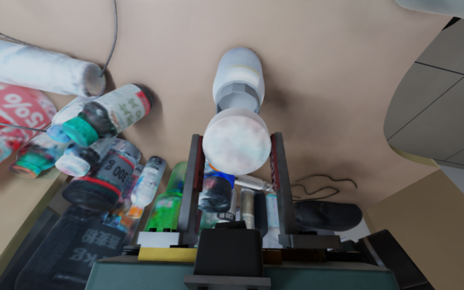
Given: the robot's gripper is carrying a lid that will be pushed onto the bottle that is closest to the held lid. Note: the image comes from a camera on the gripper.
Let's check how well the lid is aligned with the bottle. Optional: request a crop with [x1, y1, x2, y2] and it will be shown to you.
[150, 40, 290, 180]
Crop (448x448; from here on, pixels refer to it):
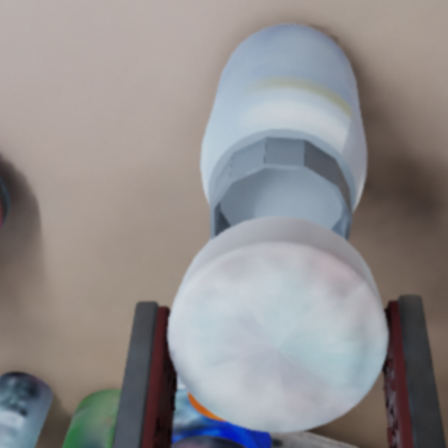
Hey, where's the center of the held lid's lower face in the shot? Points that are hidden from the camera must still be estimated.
(278, 310)
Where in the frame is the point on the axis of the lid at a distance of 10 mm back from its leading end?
(277, 328)
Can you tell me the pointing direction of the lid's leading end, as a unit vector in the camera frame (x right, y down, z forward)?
[0.05, -0.49, 0.87]
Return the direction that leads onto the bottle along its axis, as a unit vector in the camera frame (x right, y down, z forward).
[0.06, -0.72, 0.69]
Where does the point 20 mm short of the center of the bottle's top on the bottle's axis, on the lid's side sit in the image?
(277, 269)
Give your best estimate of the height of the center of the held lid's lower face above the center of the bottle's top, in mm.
40 mm
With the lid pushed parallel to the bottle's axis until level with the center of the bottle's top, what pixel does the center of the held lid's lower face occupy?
(283, 220)
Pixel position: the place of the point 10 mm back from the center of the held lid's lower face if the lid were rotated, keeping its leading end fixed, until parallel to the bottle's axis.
(277, 337)
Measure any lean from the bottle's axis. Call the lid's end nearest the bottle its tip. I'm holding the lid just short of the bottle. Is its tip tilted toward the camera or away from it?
Away from the camera.
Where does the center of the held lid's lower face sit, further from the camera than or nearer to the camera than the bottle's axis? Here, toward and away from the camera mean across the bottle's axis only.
nearer
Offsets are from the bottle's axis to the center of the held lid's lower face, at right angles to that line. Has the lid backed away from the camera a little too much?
No
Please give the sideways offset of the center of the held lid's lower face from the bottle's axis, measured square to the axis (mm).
3 mm
